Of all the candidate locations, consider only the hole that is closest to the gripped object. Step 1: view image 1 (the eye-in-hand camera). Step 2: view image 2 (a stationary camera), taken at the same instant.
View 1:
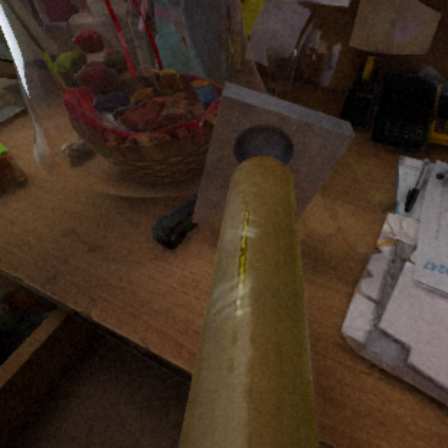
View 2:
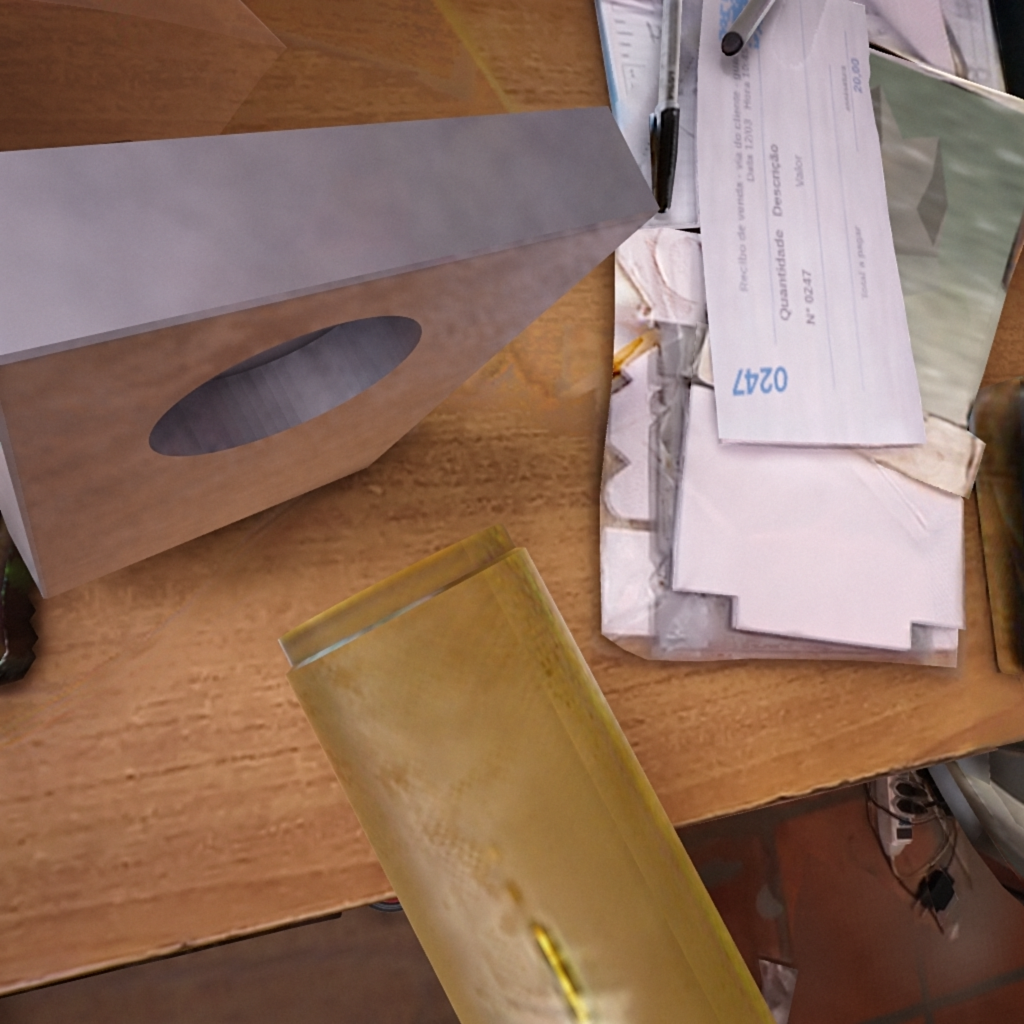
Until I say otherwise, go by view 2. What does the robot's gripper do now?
Tilt the gripped object's back end 4 degrees farther from the camera, pivoting on its leading end. Then slide it straight in.
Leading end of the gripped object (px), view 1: (262, 180)
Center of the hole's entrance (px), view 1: (263, 151)
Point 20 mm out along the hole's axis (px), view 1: (262, 167)
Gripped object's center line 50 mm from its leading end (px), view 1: (259, 238)
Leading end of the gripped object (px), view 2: (394, 580)
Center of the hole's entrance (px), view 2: (294, 390)
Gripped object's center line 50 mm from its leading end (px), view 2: (537, 855)
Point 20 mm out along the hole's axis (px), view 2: (350, 499)
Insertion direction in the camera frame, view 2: [-0.46, -0.89, -0.02]
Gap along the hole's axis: 35.2 mm
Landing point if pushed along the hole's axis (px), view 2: (295, 389)
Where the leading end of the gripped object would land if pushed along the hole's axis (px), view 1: (263, 150)
